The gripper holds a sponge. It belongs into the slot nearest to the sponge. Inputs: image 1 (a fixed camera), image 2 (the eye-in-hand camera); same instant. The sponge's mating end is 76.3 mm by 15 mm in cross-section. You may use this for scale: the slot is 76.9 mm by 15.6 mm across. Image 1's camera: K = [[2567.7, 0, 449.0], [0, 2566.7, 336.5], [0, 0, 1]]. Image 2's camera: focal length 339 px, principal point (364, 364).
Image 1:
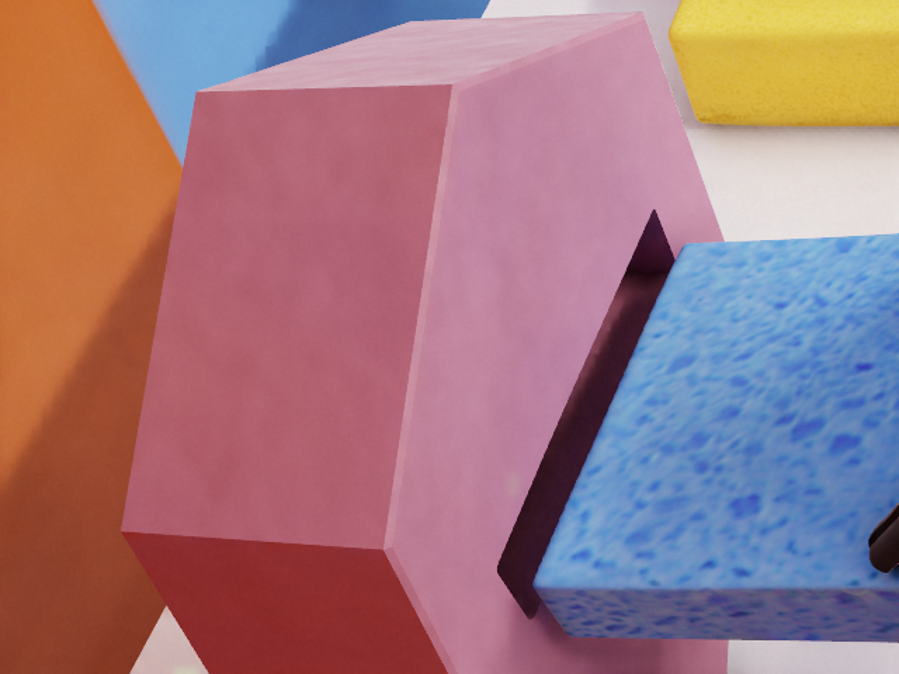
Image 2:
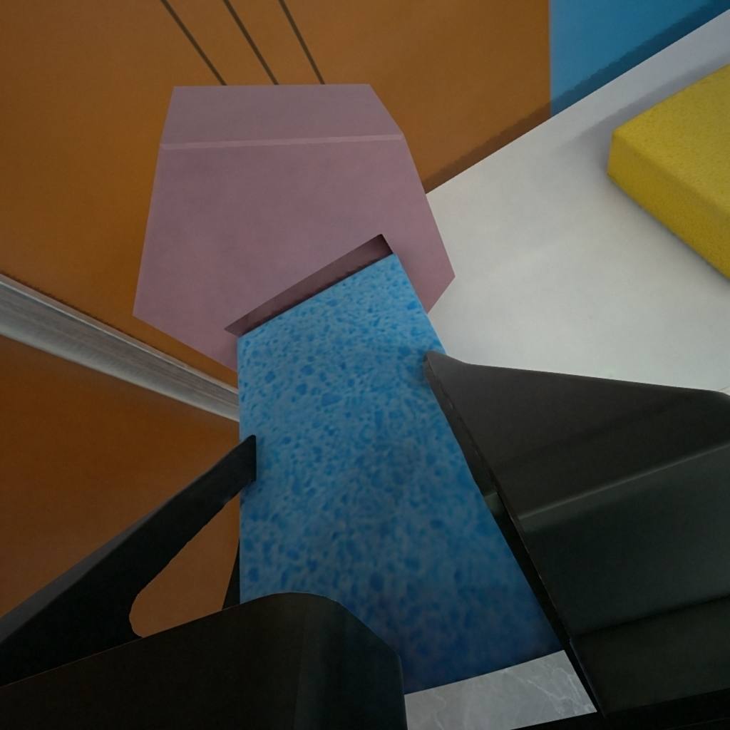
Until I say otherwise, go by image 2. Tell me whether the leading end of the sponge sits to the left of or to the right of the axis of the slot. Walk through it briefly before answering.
Leading end at (319, 307), slot at (307, 295)
Gap along the axis ≈ 2.1 mm
Pushed straight in, it lands at (318, 303)
Its miss has a component of 9.0 px right
Scale that way ≈ 2.41 px/mm
Offset = 9.0 / 2.41 = 3.7 mm
=> right

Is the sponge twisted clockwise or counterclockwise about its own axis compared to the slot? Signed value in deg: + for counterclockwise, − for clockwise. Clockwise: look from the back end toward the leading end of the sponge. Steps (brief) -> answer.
Across its leading end, its midline runs from (247, 345) to (398, 263)
Matched to the slot, that would run from (250, 347) to (397, 261)
So it's rolled about 2° clockwise
=> -2

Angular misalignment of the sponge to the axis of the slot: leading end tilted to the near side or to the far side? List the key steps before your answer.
Leading end at (319, 307)
50 mm back along its center line: (341, 406)
If it were straight, that would be at (341, 410)
The difference has a component of 4.0 px to the near side
At about 1.38 px/mm, that's 4.0 / 1.38 = 2.9 mm
Its back end leans asin(2.9 / 50) = 3° that way, so its leading end points to the far side
=> far side

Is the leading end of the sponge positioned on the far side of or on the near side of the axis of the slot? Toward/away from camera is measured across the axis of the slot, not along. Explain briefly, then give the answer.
Image 2: leading end at (319, 307), slot at (307, 295)
Image 1: leading end at (620, 435), slot at (593, 409)
Let g be the gap along the axis, d the offset away from image 2's camera, and s the offset to the right in image 2
s ≈ 3.7 mm
In image 2 it looks 5.6 mm out along the axis: 0.68 g + 0.73 d - 0.01 s = 5.6
In image 1 it looks 3.9 mm across the axis (down is positive): 0.93 d - 0.37 s = 3.9
Solving: g = 2.2 mm, d = 5.7 mm
=> far side

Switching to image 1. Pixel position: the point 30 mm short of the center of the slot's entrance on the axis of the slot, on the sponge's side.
(775, 416)

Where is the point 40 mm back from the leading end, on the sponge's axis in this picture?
(862, 431)

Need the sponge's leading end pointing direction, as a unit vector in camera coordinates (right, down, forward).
[-0.87, 0.03, 0.49]

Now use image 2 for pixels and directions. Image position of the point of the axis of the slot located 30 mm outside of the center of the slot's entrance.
(318, 352)

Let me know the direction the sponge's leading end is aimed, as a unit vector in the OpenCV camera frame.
[-0.23, -0.77, 0.60]

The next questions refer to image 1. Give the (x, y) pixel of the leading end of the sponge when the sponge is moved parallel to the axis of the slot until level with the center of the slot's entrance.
(608, 434)

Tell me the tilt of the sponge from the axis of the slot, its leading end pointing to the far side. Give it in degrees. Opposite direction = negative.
1
